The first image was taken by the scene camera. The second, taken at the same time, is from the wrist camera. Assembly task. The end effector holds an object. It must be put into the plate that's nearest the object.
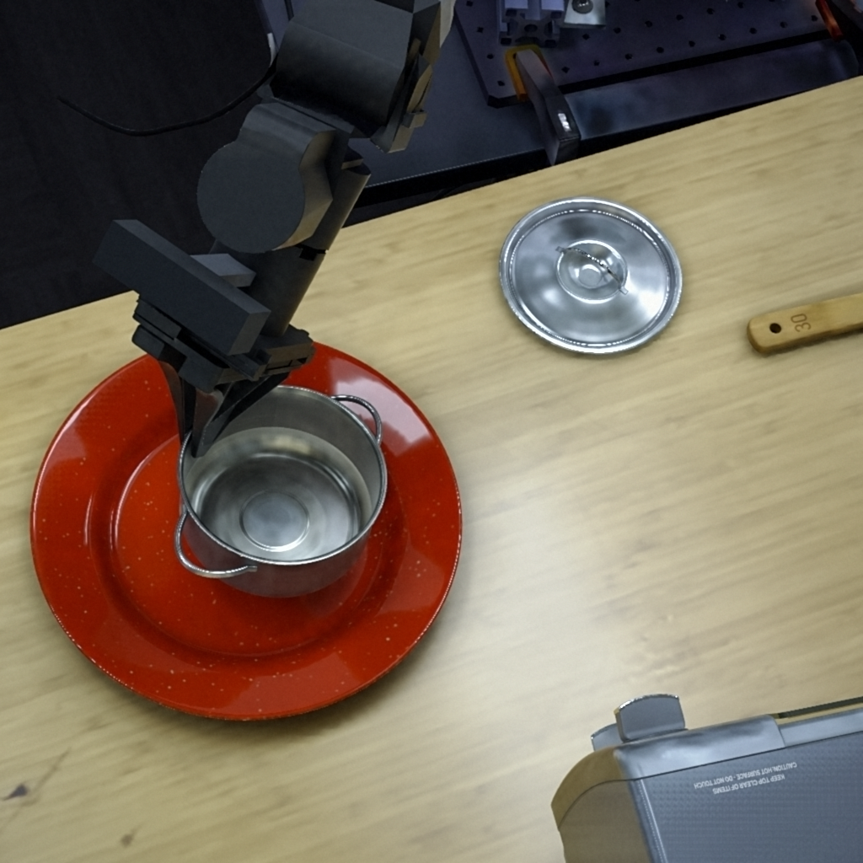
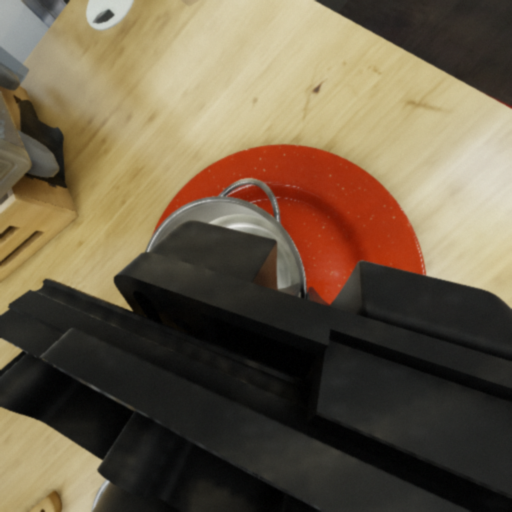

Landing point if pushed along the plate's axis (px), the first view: (274, 524)
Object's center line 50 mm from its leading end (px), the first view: (282, 476)
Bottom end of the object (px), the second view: (241, 279)
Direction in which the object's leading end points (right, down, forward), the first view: [-0.15, 0.54, 0.83]
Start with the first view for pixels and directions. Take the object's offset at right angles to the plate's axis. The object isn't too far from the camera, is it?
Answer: No, it isn't.
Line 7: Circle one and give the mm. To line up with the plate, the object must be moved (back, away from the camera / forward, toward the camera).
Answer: Back, away from the camera, 6.2 mm
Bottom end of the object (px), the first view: (274, 520)
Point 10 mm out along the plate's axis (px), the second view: (259, 279)
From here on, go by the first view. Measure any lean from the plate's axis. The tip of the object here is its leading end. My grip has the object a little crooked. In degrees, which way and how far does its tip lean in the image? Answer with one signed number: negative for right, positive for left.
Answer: 4°
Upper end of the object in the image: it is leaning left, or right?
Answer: right
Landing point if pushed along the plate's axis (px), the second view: (243, 279)
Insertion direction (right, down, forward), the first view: [-0.08, 0.47, 0.88]
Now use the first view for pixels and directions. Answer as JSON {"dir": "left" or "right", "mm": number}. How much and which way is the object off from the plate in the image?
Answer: {"dir": "right", "mm": 16.1}
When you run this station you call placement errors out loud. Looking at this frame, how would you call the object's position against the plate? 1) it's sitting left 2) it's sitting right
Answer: 2
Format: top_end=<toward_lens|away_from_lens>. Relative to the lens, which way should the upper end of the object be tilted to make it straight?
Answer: top_end=toward_lens
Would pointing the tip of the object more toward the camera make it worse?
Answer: Yes
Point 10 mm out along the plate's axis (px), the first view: (247, 506)
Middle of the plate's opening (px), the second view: (261, 279)
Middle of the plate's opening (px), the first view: (247, 514)
